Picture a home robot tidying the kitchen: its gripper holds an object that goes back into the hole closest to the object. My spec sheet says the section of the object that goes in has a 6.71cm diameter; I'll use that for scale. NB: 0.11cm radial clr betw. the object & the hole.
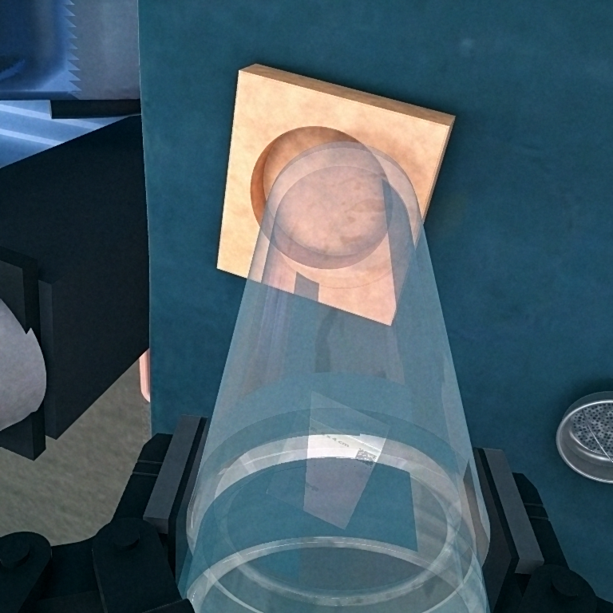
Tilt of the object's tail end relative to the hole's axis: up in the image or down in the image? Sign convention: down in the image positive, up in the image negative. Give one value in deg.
4
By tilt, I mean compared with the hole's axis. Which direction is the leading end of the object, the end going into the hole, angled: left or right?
left
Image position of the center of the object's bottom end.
[341, 213]
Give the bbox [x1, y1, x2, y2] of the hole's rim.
[250, 126, 392, 269]
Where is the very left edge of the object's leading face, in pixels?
[267, 213]
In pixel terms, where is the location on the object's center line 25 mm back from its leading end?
[341, 239]
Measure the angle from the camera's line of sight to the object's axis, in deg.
25
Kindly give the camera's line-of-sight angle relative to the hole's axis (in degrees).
26
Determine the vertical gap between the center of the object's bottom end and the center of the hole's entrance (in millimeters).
11.1
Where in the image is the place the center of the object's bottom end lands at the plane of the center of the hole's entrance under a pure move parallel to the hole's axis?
[348, 204]
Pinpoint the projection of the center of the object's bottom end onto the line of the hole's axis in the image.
[311, 209]
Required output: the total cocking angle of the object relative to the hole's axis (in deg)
16
